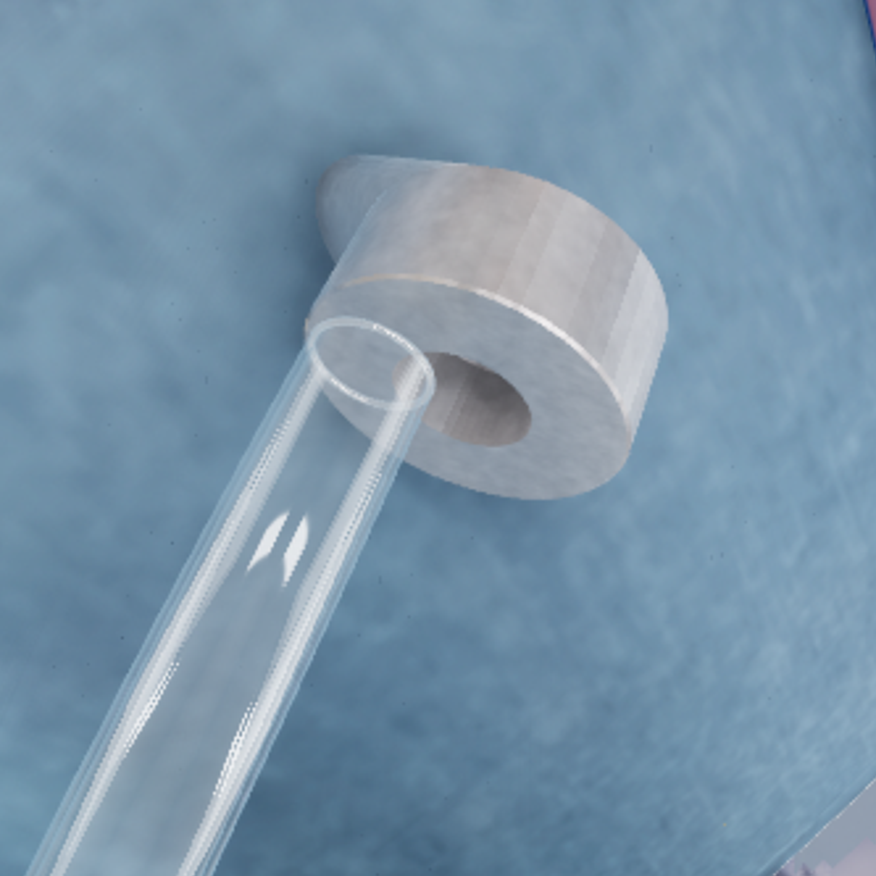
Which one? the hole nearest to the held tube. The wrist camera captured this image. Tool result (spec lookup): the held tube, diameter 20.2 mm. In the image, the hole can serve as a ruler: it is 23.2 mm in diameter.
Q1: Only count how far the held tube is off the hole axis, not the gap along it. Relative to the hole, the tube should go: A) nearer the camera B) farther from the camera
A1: B

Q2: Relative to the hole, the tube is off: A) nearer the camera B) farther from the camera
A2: A

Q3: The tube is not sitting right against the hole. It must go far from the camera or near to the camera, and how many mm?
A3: Far from the camera, by 6.9 mm.

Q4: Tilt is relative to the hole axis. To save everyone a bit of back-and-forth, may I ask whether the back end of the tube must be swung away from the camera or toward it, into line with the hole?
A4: Away

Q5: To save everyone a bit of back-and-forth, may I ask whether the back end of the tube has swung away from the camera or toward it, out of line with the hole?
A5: Toward

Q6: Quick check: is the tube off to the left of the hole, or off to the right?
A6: It's off to the left.
